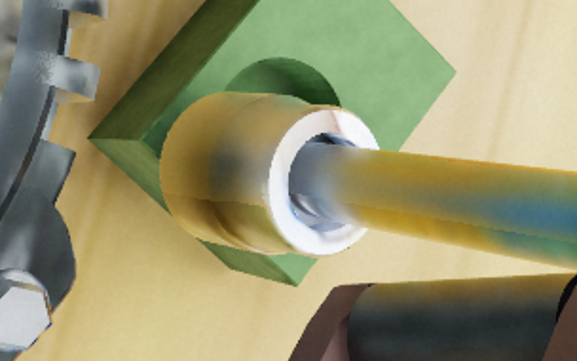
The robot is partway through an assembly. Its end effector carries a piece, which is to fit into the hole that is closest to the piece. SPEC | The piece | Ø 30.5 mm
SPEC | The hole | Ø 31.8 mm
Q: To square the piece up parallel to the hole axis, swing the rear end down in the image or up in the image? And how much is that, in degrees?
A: 2° up
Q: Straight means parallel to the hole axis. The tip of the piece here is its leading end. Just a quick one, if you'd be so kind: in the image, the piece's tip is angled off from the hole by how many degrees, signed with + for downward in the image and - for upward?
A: -2°
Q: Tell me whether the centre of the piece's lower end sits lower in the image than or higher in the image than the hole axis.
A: Lower
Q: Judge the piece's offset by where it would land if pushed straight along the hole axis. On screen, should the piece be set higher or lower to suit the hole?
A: higher
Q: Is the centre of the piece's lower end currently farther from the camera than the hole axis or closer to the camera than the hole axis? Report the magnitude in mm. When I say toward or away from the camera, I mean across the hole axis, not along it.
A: 18.1 mm closer
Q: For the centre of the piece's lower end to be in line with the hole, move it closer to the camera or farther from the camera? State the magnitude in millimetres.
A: 18.1 mm farther
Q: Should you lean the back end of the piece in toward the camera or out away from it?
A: toward
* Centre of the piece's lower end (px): (223, 166)
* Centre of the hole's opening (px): (280, 129)
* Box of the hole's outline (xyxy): [213, 57, 344, 202]
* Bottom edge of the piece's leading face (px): (217, 242)
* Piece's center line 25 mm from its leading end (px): (293, 176)
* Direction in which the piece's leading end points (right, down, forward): [-0.59, 0.03, 0.81]
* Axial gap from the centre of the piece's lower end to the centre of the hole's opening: 12.1 mm
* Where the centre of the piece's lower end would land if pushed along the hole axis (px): (201, 165)
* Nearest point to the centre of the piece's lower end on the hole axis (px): (304, 130)
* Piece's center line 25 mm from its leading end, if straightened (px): (273, 170)
